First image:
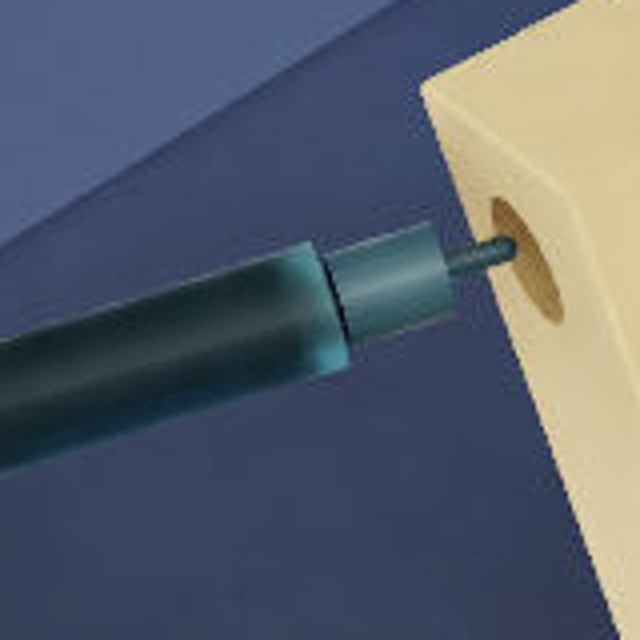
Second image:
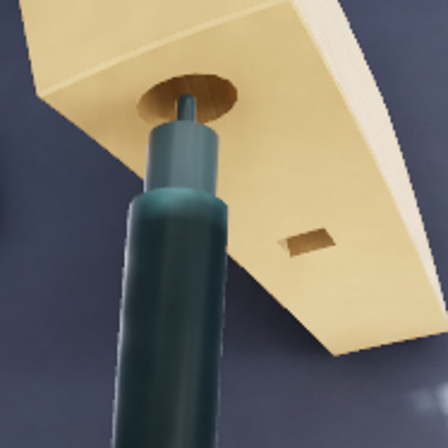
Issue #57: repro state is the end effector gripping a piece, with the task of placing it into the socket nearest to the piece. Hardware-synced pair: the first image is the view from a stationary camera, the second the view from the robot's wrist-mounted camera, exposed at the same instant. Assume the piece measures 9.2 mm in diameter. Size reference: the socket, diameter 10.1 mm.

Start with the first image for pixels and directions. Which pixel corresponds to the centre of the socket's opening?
[527, 260]

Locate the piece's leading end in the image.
[517, 244]

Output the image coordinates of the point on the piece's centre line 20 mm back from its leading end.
[246, 330]

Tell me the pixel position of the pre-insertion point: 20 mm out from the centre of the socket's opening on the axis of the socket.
[281, 390]

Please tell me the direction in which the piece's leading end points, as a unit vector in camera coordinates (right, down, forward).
[0.95, -0.30, 0.10]

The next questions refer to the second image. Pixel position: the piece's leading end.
[187, 95]

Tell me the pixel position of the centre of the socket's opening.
[187, 102]

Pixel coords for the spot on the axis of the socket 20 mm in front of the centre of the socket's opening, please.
[227, 265]

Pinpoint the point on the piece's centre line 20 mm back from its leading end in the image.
[175, 265]

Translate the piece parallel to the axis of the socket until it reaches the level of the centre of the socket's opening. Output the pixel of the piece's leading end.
[186, 92]

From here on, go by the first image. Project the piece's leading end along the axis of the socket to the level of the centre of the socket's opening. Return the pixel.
[522, 241]

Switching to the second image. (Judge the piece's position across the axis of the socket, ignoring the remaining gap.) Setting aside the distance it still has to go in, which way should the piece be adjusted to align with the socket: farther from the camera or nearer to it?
Farther

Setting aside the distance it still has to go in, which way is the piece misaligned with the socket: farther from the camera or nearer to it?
Nearer

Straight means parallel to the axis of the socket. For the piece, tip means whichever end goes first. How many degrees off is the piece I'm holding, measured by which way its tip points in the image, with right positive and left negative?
14°

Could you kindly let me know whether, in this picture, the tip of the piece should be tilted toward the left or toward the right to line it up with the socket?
The tip should be tilted toward the left.
